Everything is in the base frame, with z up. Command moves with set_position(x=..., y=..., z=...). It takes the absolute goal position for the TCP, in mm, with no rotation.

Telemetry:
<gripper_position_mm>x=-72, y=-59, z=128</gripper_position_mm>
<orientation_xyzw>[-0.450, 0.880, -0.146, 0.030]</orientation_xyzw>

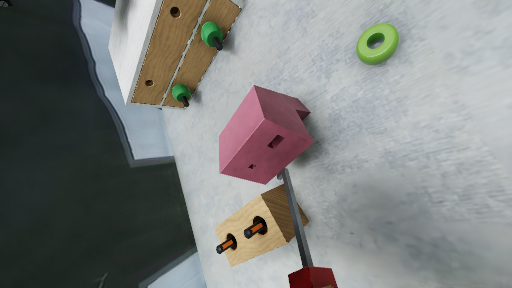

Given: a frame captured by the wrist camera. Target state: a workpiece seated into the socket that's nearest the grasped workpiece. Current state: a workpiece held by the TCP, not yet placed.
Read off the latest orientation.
[-0.450, 0.880, -0.146, 0.030]
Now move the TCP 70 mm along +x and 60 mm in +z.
set_position(x=-2, y=-59, z=188)
